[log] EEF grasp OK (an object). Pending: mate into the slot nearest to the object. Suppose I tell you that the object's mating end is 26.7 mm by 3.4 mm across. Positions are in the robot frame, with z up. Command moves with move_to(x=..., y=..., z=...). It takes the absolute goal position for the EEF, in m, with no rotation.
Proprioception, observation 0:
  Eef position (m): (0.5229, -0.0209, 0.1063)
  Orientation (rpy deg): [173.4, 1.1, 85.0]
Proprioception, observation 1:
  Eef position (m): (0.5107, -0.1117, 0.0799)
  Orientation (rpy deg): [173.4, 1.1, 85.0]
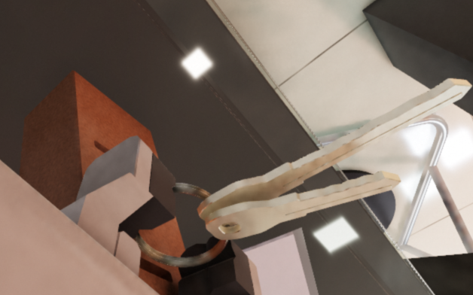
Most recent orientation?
[173.4, 1.1, 85.0]
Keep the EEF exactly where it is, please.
move_to(x=0.5107, y=-0.1117, z=0.0799)
